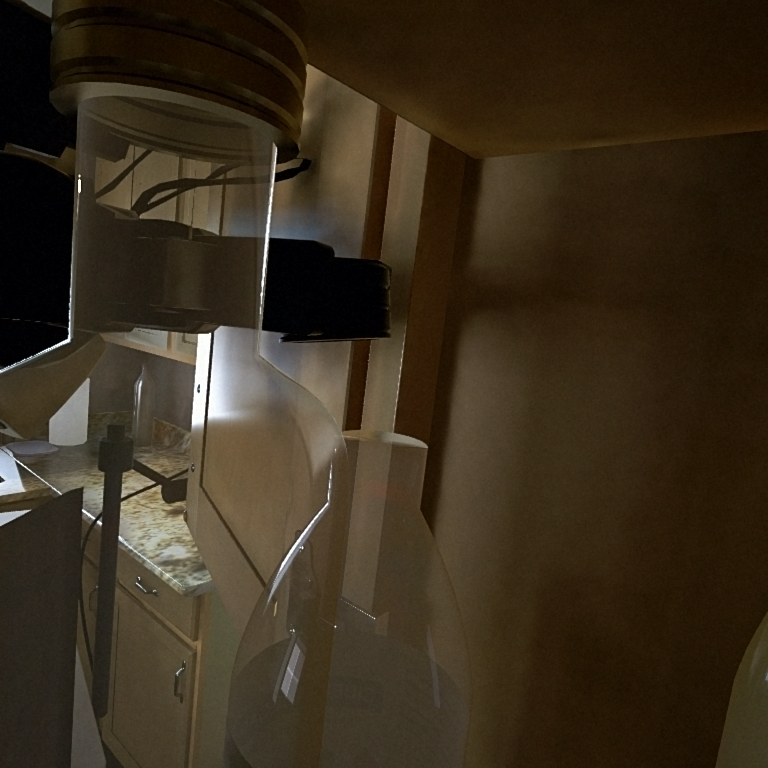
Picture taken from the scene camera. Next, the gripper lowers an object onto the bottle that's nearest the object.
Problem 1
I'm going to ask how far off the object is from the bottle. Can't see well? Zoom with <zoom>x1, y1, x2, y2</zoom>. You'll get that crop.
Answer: <zoom>120, 180, 490, 550</zoom>
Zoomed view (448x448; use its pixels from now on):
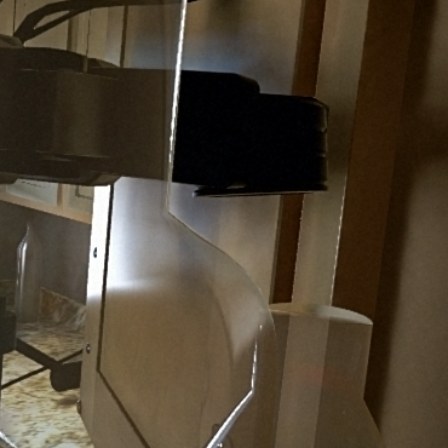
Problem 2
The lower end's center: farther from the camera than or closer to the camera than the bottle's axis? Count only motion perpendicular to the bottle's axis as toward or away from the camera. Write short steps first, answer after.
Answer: Lower end at (261,194), bottle at (315,316)
Gap along the axis ≈ 24.8 mm
Pushed straight on, it lands at (250,304)
Its miss has a component of 4.7 px farther from the camera
Scale that way ≈ 1.03 px/mm
Offset = 4.7 / 1.03 = 4.6 mm
Final answer: Farther
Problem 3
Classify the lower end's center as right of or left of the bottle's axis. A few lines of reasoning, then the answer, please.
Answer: Lower end at (261,194), bottle at (315,316)
Gap along the axis ≈ 24.8 mm
Pushed straight on, it lands at (250,304)
Its miss has a component of 66.4 px left
Scale that way ≈ 4.52 px/mm
Offset = 66.4 / 4.52 = 14.7 mm
Final answer: Left
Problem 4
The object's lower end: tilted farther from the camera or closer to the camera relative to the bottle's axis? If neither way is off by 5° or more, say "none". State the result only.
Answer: none
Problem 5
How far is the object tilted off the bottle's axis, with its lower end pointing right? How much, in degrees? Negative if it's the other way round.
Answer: +9
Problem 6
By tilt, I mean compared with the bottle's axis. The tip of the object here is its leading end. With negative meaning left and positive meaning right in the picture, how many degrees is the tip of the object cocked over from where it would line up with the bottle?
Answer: 9°
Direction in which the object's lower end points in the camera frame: [0.04, 1.00, 0.07]
